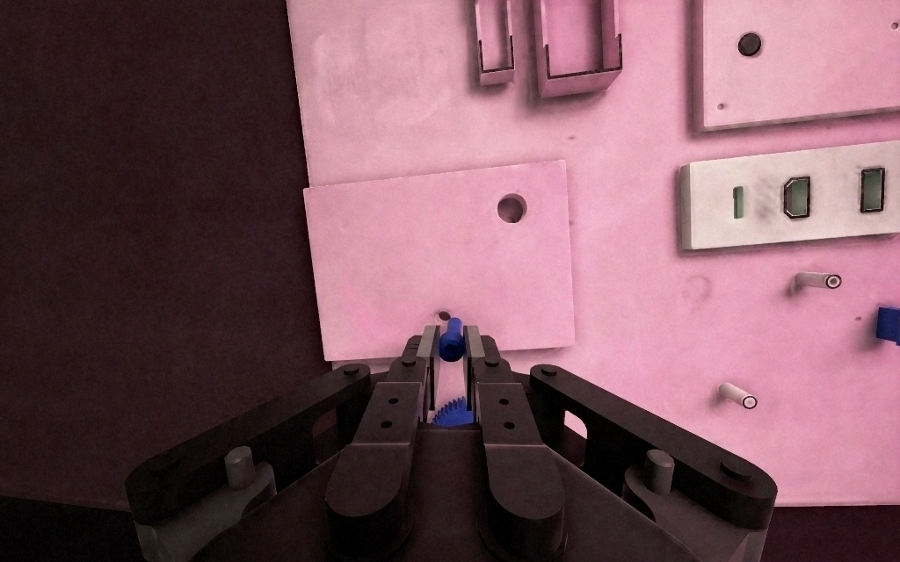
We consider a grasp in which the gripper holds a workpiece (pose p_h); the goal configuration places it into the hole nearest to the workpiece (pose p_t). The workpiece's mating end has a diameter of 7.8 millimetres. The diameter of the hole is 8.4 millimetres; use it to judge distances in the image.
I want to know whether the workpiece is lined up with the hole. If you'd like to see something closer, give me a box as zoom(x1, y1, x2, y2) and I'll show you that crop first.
zoom(410, 270, 510, 370)
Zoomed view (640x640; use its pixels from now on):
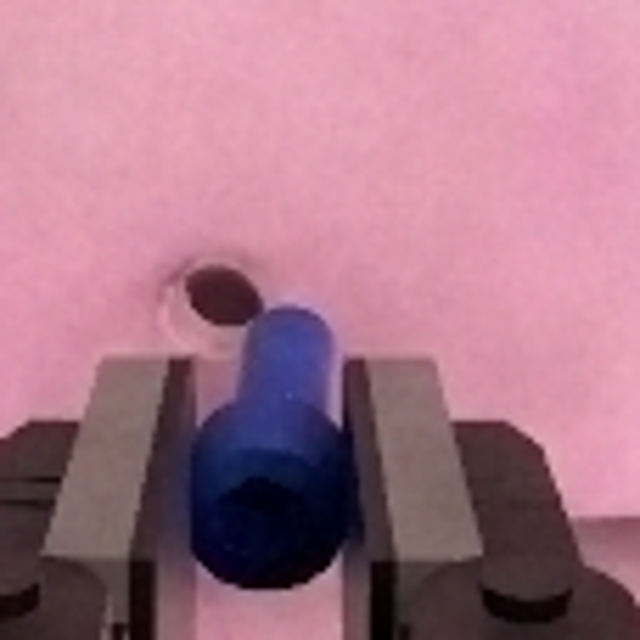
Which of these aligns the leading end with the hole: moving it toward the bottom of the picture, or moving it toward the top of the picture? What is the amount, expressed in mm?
0.8 mm down
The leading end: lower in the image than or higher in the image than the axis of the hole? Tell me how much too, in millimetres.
0.8 mm higher
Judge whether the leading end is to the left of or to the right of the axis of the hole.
right
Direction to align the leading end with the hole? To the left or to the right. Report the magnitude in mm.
7.8 mm left
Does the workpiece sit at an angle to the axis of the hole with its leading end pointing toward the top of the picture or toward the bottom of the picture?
up
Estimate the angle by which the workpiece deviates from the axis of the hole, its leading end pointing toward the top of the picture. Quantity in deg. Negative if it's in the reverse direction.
15
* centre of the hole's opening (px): [215, 313]
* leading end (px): [290, 344]
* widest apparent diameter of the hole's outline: 92 px
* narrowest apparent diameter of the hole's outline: 89 px
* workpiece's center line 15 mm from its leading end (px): [275, 436]
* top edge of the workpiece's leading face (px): [289, 302]
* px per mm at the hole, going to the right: 10.9
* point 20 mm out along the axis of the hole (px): [190, 366]
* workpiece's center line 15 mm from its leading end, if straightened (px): [277, 389]
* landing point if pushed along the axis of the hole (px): [300, 306]
